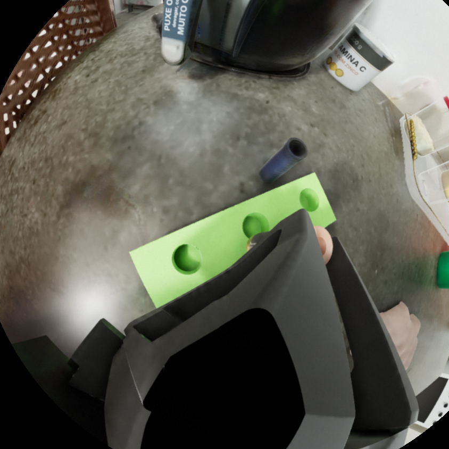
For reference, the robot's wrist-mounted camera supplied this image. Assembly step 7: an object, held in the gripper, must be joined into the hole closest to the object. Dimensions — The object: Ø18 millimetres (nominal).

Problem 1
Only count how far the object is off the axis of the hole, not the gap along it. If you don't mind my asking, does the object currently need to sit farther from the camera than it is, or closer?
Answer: farther
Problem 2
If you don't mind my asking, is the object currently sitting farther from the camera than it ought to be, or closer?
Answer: closer
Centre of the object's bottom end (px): [258, 247]
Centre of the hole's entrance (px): [256, 226]
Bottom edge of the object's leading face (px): [260, 259]
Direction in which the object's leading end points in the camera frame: [-0.39, 0.17, 0.90]
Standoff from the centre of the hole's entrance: 8.3 mm
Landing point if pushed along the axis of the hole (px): [253, 247]
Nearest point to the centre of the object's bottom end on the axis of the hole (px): [260, 225]
